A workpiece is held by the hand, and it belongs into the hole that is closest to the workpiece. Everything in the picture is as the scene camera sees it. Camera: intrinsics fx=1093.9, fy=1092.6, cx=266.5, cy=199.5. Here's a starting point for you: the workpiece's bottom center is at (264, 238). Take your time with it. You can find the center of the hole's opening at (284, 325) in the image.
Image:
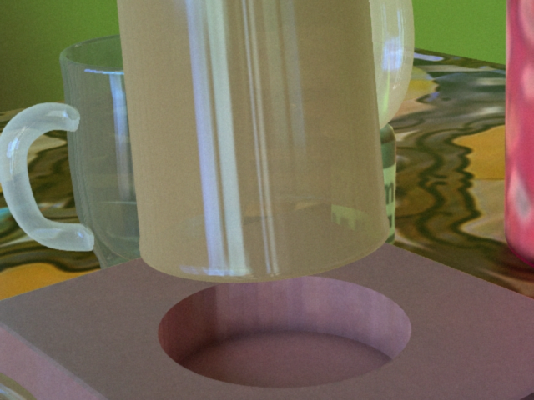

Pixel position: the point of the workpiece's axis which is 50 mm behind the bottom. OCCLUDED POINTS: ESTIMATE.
(250, 82)
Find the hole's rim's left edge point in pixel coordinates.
(158, 328)
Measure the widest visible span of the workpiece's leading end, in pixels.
251 px
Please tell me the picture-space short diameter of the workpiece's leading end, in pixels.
80 px
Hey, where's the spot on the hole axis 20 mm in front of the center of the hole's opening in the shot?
(282, 268)
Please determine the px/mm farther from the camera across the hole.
1.4
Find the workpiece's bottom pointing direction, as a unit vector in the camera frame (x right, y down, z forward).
[0.09, 0.95, 0.29]
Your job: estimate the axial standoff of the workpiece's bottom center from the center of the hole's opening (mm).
28.8 mm
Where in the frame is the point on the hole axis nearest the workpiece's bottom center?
(282, 242)
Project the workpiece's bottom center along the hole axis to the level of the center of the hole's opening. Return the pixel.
(266, 320)
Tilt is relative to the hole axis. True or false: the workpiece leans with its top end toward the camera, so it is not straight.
False
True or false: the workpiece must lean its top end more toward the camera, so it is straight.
True
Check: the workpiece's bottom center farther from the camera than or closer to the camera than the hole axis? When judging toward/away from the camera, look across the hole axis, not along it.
Farther
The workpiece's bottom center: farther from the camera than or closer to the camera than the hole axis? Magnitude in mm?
Farther, 3.7 mm
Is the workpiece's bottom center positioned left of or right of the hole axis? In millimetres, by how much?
Left, 5.6 mm
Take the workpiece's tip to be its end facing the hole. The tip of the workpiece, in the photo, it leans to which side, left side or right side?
right
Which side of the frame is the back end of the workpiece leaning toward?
Left
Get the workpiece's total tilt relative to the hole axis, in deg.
5°
